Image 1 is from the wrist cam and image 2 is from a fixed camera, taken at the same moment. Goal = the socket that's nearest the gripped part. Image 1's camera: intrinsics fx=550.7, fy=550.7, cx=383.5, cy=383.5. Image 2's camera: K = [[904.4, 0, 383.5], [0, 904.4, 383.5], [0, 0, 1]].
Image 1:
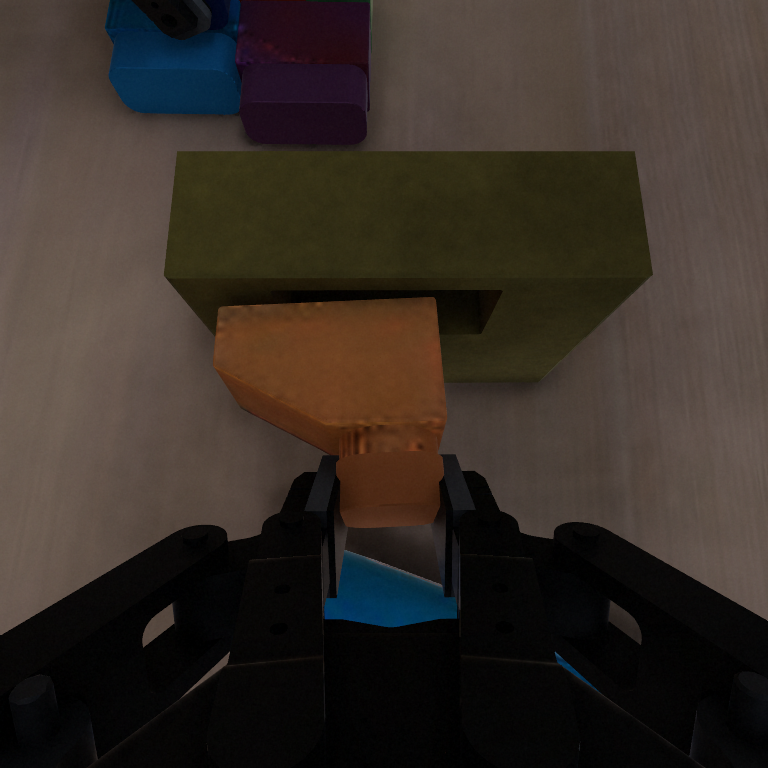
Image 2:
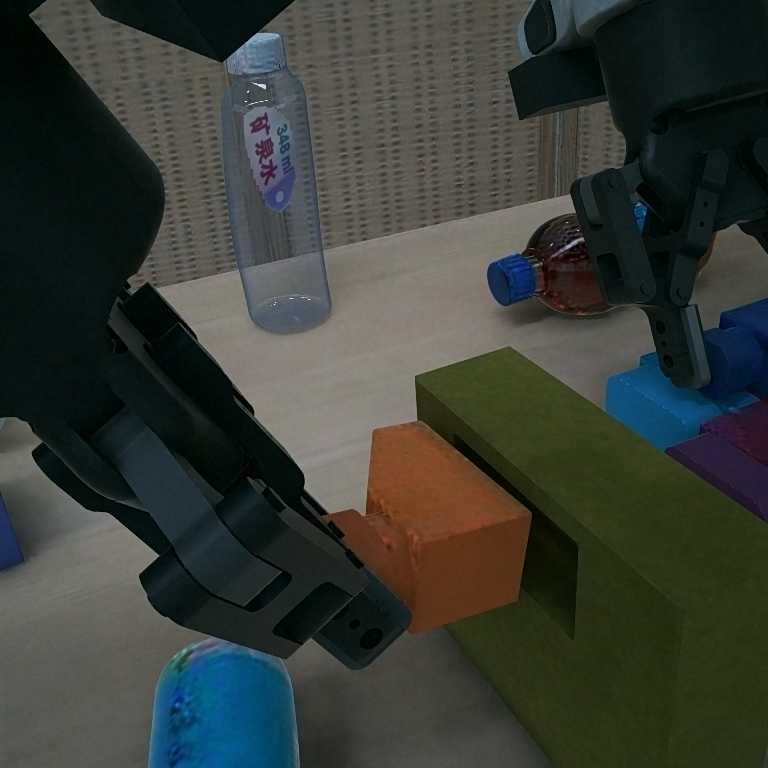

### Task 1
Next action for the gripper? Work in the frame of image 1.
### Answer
Tilt the gripped part's rear end 2.0° to the left and 9.7° further from the camera, pivoting on its leading end. Shift the gripped part 1.65 cm to the right. Then guide it straight in.
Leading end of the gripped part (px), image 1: (332, 328)
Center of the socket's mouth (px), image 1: (386, 314)
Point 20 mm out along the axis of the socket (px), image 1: (386, 377)
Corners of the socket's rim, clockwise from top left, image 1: (269, 290), (503, 289), (481, 334), (289, 335)
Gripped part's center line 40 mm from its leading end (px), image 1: (333, 455)
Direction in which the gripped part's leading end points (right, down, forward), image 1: [-0.05, -0.91, 0.42]
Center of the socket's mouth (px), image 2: (510, 530)
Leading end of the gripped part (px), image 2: (467, 505)
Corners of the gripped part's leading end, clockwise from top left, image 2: (421, 418), (534, 512), (519, 602), (413, 499)
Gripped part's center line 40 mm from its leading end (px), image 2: (354, 533)
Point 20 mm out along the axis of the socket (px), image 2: (452, 553)
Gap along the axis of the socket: 0.49 cm
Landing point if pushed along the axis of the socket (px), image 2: (480, 500)
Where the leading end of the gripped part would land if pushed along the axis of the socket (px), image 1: (332, 313)

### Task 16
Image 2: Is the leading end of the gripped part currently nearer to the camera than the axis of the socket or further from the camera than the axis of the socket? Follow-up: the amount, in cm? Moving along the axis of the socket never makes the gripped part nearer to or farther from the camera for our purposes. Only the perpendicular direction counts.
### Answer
Further, 1.15 cm

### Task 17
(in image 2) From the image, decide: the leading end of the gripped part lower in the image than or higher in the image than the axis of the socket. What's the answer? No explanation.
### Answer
Higher

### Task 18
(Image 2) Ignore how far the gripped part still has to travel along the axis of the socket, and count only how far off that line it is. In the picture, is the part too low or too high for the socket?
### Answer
It's too high in the picture.
